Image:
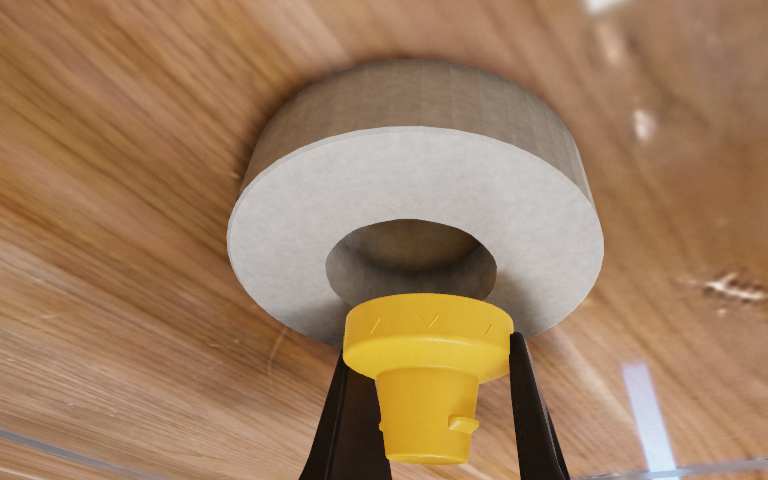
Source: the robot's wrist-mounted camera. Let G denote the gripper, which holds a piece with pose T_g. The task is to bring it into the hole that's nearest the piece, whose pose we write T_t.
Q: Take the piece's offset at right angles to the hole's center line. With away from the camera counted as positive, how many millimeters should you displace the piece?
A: -4.3 mm
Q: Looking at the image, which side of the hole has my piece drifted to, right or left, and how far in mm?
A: Right, 4.7 mm
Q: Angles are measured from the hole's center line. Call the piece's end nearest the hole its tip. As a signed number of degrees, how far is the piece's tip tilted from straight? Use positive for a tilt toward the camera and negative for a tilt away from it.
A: +11.5°
